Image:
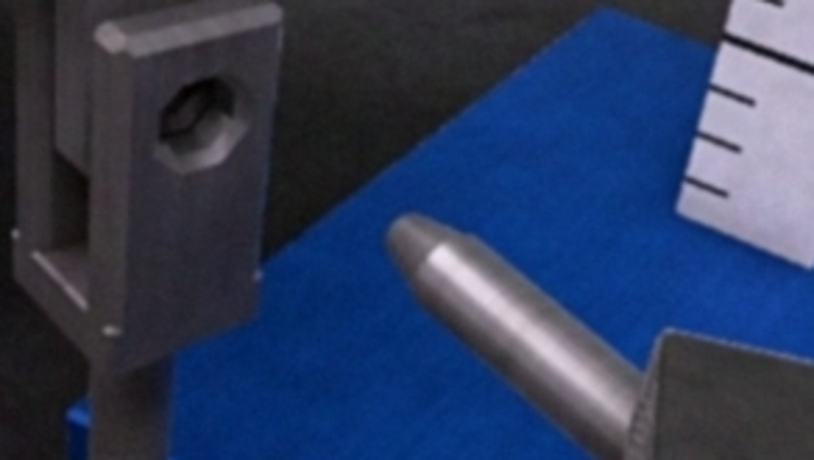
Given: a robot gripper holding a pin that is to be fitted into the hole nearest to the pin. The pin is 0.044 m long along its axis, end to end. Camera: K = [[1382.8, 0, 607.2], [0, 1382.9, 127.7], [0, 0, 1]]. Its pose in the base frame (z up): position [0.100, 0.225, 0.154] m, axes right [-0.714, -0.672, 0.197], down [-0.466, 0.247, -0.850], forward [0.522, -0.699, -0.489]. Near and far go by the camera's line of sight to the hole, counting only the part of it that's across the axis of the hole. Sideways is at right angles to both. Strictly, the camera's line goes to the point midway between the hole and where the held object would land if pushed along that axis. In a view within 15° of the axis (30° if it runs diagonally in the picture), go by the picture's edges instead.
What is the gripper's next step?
Shift the pin 3 mm toward the bottom of the picture and 2 mm toward the viewer. Then push it straight in.

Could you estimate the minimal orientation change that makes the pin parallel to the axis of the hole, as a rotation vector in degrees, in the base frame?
[0, 1, 0]

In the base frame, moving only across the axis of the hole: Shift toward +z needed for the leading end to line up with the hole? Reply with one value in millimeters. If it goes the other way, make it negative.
0

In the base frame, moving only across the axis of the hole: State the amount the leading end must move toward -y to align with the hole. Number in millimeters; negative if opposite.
-3

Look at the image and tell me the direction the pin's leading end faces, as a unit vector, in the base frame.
[1.00, 0.00, 0.04]

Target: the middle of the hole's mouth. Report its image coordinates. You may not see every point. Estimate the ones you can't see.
(203, 121)

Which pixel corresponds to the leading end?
(400, 230)

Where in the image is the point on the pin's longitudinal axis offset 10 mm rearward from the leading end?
(514, 327)

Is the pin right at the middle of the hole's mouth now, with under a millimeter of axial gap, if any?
no

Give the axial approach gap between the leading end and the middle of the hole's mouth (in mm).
15

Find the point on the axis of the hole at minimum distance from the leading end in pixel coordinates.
(352, 251)

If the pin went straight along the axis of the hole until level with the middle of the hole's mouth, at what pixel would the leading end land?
(250, 105)

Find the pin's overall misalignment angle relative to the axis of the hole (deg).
1

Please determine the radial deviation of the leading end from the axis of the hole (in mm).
3
